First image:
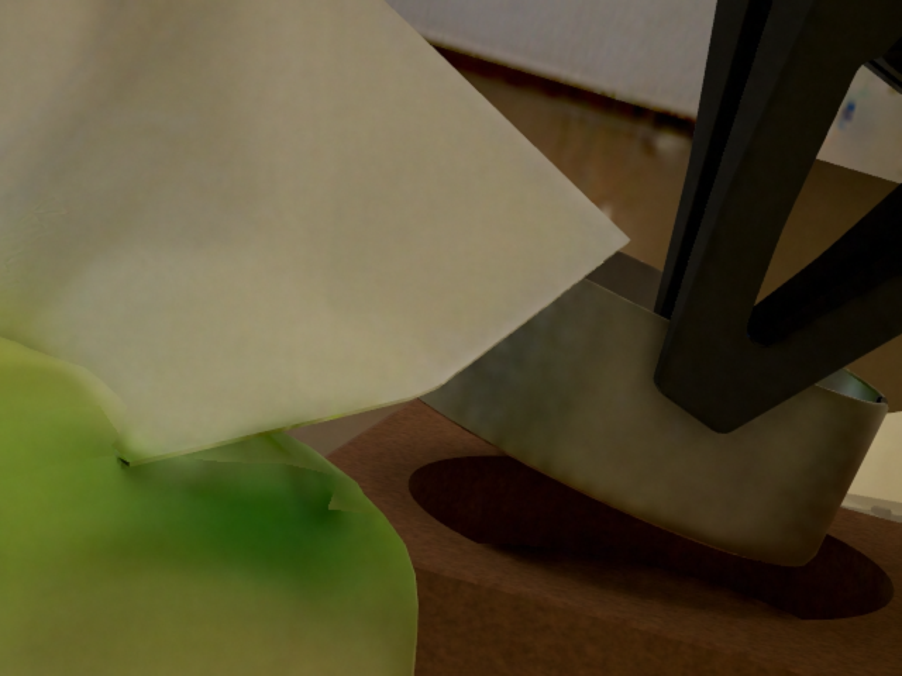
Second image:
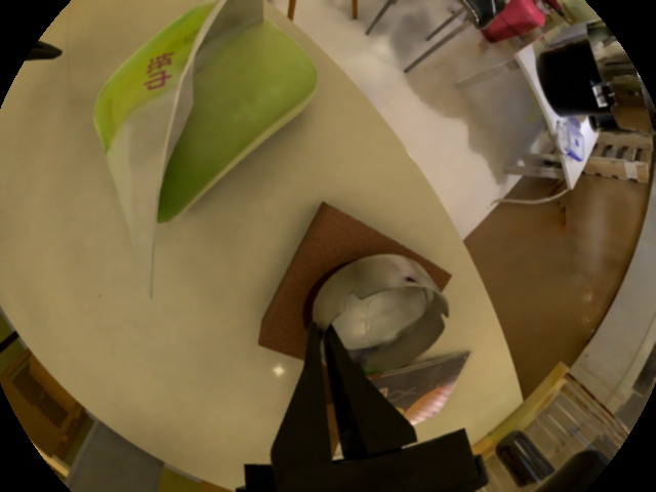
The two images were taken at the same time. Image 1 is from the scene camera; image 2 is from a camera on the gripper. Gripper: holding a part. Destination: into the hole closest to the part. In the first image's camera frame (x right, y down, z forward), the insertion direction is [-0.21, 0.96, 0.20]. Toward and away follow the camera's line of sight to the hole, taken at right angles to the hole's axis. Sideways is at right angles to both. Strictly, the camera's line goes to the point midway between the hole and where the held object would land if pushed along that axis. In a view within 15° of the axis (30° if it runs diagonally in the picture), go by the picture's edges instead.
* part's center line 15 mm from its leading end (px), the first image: (627, 376)
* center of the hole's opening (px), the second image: (360, 313)
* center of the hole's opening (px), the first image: (650, 533)
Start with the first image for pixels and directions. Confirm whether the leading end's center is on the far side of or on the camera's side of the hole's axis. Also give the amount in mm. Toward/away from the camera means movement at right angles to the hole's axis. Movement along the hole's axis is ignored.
1.4 mm to the far side
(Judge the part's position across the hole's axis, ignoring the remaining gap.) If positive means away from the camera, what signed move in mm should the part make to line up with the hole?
-1.4 mm
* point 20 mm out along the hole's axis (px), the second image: (368, 328)
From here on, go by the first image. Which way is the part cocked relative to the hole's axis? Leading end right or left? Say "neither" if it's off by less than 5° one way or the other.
left
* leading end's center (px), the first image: (587, 457)
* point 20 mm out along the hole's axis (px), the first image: (677, 418)
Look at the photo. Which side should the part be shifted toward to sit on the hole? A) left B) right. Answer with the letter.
B
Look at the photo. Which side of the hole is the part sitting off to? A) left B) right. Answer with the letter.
A
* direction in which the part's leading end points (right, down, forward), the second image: [-0.15, -0.49, 0.86]
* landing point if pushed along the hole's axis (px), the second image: (369, 298)
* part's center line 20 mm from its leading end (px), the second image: (382, 326)
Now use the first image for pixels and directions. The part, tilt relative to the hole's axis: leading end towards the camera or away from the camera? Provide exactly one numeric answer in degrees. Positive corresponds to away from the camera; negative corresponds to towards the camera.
-5
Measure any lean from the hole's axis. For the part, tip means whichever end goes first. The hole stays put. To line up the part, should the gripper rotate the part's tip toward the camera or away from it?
Rotate the tip 5° away from the camera.
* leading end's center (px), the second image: (373, 304)
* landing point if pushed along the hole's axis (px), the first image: (575, 513)
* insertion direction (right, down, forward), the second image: [-0.15, -0.27, 0.95]
